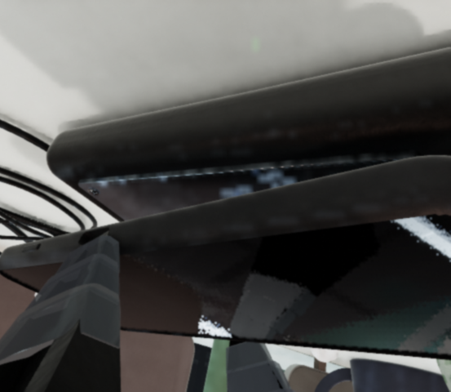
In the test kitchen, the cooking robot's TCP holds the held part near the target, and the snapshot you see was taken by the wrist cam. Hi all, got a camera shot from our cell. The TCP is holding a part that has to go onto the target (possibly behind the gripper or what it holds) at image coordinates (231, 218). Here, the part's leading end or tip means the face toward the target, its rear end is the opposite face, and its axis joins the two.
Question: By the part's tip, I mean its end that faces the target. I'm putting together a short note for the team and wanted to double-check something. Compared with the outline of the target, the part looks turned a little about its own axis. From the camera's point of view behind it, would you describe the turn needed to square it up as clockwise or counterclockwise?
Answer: Clockwise
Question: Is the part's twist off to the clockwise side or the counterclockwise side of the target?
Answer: counterclockwise
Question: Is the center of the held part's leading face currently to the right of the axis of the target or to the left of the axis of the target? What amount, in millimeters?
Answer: left, 8.9 mm
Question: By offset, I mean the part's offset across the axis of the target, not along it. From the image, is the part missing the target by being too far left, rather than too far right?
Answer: Yes
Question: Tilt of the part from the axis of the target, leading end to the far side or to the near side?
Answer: far side
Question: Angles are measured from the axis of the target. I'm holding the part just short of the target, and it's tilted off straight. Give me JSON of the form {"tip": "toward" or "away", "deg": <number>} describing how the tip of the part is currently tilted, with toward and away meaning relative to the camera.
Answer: {"tip": "away", "deg": 8}
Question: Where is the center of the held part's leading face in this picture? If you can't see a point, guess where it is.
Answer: (195, 276)
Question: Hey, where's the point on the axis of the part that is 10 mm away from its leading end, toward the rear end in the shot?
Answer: (188, 302)
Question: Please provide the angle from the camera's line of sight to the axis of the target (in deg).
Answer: 65°
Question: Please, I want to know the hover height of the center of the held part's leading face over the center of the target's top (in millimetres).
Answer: 25.7 mm
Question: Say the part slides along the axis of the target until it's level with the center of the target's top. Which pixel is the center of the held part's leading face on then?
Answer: (210, 214)
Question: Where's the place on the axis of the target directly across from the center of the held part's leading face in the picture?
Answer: (218, 281)
